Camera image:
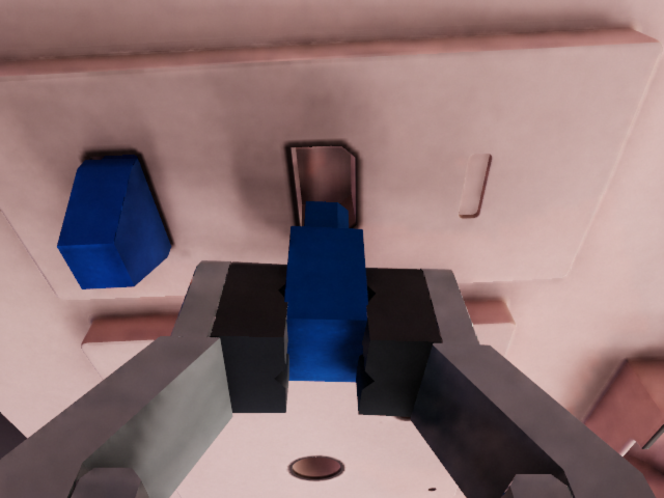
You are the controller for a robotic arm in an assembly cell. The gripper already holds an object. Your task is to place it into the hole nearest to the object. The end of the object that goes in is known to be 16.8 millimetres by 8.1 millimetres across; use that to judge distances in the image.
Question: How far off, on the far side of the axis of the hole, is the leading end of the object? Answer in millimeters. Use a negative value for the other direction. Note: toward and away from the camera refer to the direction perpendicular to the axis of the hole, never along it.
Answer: 6.6
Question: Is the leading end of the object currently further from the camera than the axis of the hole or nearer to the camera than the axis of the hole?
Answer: further
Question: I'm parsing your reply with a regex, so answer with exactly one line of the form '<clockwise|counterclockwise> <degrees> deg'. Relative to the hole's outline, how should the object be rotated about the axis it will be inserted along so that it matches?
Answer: counterclockwise 5 deg
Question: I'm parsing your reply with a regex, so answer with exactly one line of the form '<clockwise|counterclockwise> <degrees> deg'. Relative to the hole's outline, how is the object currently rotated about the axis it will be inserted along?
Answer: clockwise 5 deg
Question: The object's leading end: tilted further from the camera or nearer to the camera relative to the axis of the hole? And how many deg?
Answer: nearer, 10°
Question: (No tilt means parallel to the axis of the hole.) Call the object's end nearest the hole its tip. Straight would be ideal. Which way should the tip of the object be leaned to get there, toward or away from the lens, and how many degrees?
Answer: Away from the lens, 10°
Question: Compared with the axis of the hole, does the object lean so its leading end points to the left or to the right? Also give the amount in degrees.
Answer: right, 2°
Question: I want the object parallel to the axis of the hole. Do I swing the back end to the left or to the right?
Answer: right
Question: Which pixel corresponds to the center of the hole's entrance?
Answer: (326, 194)
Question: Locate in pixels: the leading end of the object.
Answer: (326, 232)
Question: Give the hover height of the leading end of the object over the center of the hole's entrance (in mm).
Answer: 3.2 mm
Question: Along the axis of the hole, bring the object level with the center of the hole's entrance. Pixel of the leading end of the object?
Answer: (325, 222)
